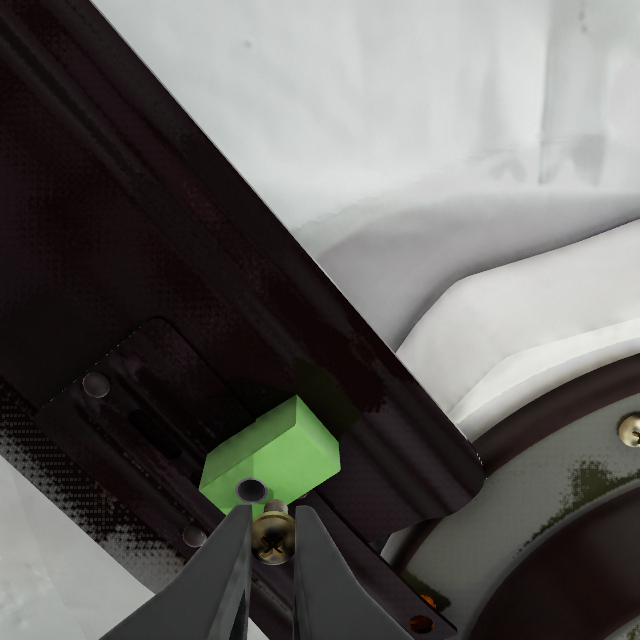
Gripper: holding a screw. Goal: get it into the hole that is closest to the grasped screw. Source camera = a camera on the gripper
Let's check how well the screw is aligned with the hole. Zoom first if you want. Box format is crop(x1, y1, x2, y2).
crop(210, 460, 350, 600)
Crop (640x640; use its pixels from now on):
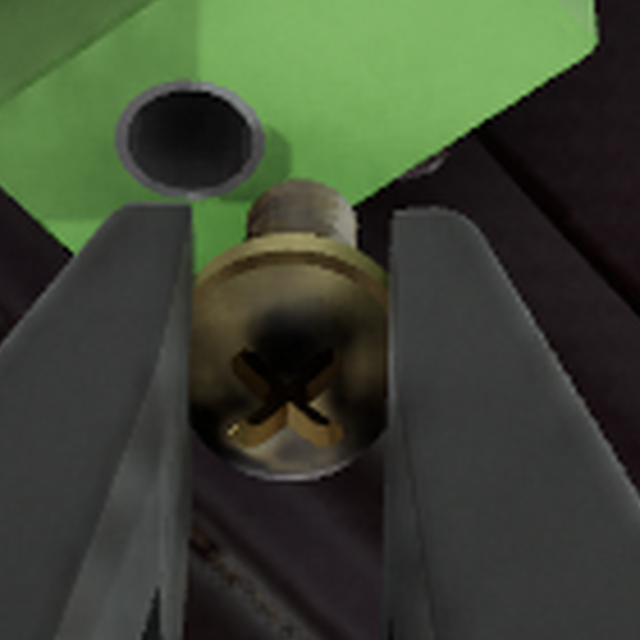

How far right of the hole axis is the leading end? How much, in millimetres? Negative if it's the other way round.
+5.4

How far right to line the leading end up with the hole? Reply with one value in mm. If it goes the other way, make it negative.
-5.4

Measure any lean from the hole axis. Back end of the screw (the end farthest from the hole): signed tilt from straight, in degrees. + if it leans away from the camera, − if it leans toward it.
-9.5°

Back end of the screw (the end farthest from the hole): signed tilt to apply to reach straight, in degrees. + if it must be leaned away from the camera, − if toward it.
9.5°

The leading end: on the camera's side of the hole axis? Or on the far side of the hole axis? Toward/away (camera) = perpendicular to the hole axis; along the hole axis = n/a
Far side

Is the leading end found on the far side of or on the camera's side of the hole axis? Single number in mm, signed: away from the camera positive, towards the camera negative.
+1.7

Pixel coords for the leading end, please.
(302, 223)

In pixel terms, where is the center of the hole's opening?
(189, 140)

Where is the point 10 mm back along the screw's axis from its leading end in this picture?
(290, 356)

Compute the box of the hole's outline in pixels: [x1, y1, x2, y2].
[126, 89, 253, 190]

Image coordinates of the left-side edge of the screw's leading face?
(246, 218)

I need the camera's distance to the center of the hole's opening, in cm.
13.0 cm

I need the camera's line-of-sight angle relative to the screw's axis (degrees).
31.6°

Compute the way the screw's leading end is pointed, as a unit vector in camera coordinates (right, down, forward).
[-0.02, -0.25, 0.97]

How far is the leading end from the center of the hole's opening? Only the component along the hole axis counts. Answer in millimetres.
2.9 mm

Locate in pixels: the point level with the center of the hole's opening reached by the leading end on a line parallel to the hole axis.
(304, 179)
